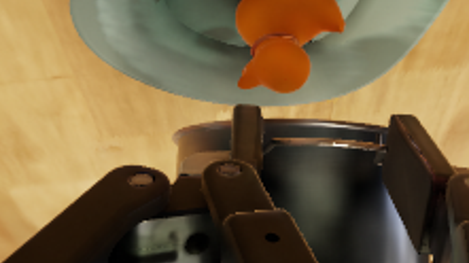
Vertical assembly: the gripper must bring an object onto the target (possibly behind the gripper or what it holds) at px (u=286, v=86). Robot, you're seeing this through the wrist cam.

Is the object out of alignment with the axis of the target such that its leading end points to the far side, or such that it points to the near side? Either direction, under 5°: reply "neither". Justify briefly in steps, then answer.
If it were straight, the object would be seen about 60° from end-on
It's seen about 81° from end-on
Its back end leans 81 - 60 = 21° to the far side, so its leading end points to the near side
Answer: Near side
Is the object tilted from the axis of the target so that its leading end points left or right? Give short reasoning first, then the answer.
Leading end at (298, 143)
20 mm back along its center line: (298, 197)
If it were straight, that would be at (307, 191)
The difference has a component of 10.2 px left
At about 2.77 px/mm, that's 10.2 / 2.77 = 3.7 mm
Its back end leans asin(3.7 / 20) = 11° that way, so its leading end points right
Answer: Right
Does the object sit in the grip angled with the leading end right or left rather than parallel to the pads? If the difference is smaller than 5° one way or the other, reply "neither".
neither
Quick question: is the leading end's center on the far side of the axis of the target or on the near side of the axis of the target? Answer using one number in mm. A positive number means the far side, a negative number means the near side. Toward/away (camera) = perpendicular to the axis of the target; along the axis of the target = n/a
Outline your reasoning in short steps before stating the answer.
Leading end at (298, 143), target at (286, 86)
Gap along the axis ≈ 33.4 mm
Pushed straight on, it lands at (286, 73)
Its miss has a component of 12.4 px to the near side
Scale that way ≈ 1.41 px/mm
Offset = 12.4 / 1.41 = 8.8 mm
Answer: -8.8
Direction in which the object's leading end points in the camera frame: [0.05, -0.95, 0.30]
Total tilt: 23°
